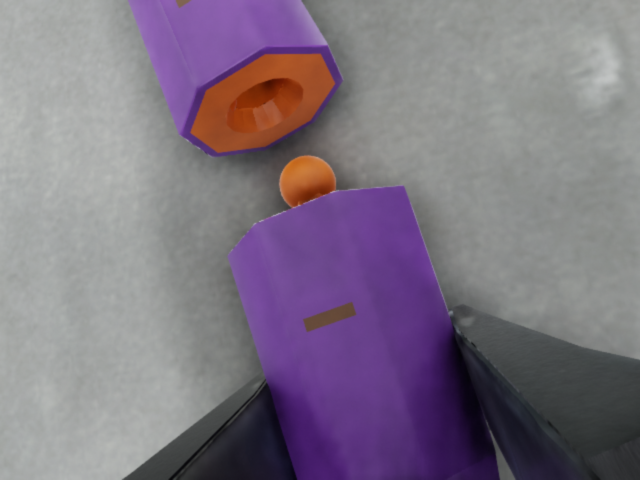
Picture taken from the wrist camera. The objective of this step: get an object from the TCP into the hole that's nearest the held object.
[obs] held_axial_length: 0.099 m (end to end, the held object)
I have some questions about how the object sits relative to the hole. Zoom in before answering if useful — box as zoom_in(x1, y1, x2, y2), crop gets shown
zoom_in(130, 0, 510, 380)
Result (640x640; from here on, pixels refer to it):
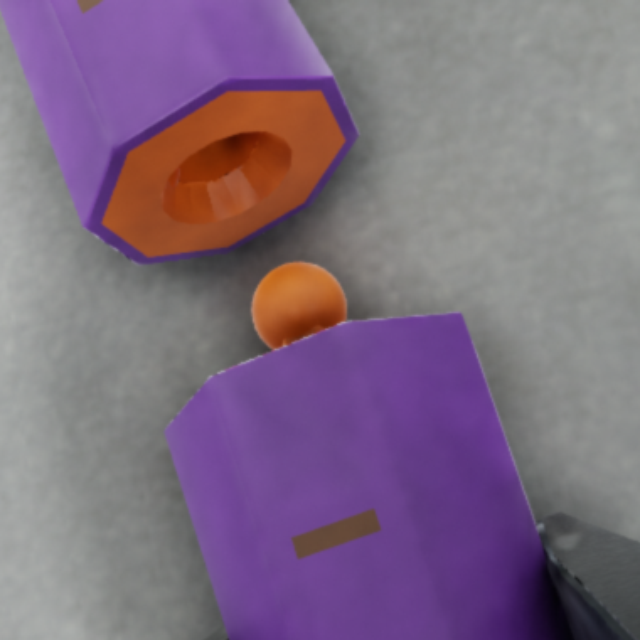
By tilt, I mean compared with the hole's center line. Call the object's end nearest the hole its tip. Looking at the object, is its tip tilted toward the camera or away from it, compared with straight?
away
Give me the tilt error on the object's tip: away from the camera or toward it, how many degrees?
Away from the camera, 2°
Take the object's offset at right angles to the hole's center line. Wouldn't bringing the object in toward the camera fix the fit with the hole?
No
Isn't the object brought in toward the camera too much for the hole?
Yes
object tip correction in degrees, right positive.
-8
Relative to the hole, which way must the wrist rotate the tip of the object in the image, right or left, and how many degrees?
Left, 8 degrees
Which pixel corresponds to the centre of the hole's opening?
[227, 179]
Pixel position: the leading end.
[285, 268]
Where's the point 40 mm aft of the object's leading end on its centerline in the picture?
[396, 603]
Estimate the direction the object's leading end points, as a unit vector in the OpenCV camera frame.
[-0.30, -0.92, 0.26]
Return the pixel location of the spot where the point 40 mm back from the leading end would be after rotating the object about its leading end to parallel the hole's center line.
[443, 584]
